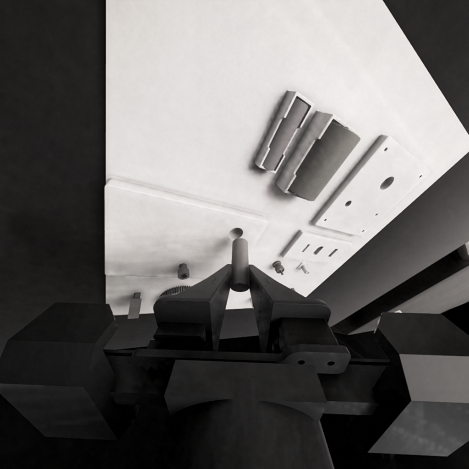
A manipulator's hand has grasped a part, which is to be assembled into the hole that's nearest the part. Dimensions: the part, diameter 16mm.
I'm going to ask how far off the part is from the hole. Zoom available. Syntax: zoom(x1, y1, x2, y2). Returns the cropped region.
zoom(210, 200, 320, 310)
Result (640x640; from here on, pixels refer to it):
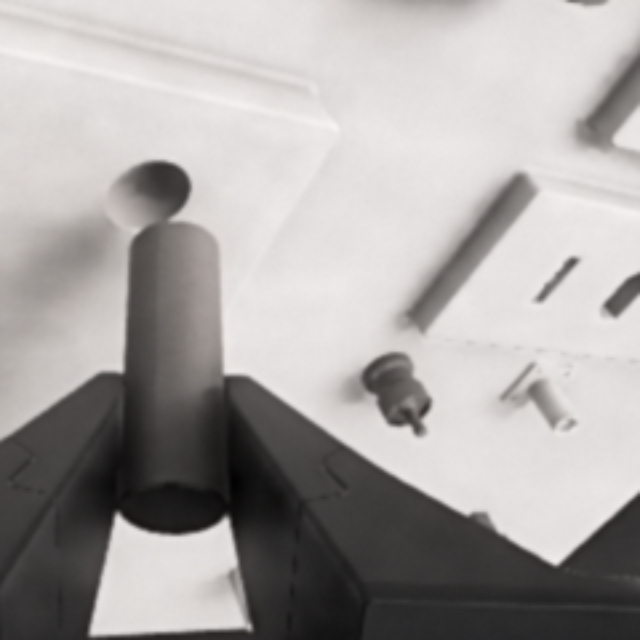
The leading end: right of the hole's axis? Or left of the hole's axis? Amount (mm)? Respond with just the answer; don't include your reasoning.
0.7 mm right
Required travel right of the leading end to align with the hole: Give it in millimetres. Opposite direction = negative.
-0.7
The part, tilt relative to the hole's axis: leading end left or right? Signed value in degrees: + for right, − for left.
17
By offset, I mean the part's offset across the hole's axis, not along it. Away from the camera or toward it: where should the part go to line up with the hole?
Away from it
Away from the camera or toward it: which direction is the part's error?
Toward the camera.
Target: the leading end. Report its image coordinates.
(174, 249)
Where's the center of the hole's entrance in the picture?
(148, 196)
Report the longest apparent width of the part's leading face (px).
91
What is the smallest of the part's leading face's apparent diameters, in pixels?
60
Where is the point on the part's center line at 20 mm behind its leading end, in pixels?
(173, 342)
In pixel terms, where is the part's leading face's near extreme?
(162, 219)
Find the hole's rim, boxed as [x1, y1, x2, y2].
[105, 161, 190, 229]
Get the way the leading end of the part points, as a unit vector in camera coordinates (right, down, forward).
[0.03, -0.72, 0.69]
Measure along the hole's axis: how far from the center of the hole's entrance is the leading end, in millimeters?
17.3 mm
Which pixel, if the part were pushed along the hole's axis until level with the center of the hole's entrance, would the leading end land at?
(148, 186)
